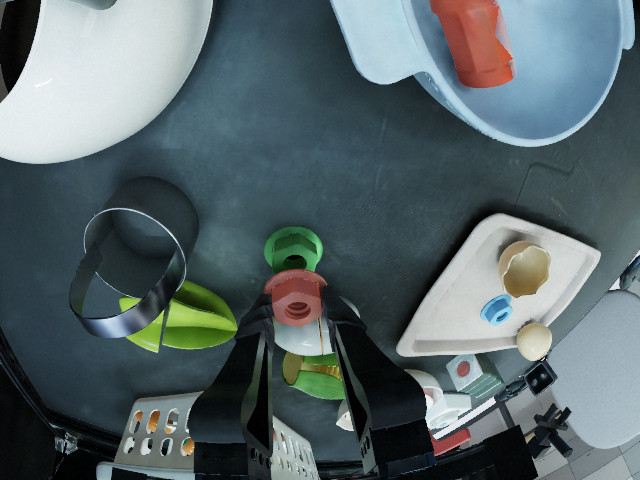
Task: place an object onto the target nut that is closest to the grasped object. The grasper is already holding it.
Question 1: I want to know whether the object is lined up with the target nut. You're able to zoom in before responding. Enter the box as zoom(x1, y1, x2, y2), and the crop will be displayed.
zoom(230, 240, 350, 360)
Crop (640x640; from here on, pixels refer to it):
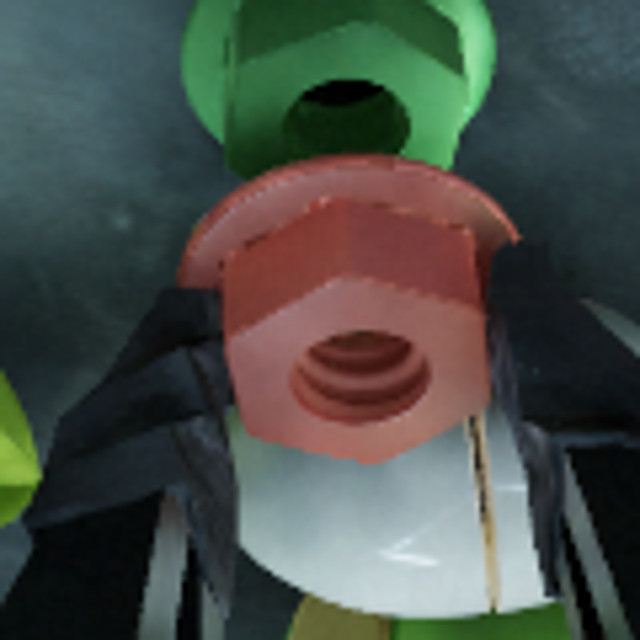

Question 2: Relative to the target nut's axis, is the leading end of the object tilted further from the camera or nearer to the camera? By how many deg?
Further, 1°

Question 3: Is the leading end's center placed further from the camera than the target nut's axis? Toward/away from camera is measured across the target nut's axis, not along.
Yes

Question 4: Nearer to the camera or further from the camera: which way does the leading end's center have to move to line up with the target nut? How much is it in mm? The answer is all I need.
Nearer, 8.0 mm

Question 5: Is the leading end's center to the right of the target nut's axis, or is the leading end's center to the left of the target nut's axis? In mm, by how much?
Left, 1.0 mm

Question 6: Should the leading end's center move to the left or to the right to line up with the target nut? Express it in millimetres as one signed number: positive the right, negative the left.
1.0

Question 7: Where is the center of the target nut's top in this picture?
(346, 129)

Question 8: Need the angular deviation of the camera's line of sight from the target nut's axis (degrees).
40°

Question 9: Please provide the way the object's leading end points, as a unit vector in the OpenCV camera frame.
[-0.13, -0.57, 0.81]

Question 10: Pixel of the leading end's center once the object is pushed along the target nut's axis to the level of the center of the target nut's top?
(342, 187)

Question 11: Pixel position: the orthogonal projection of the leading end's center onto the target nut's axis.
(355, 221)
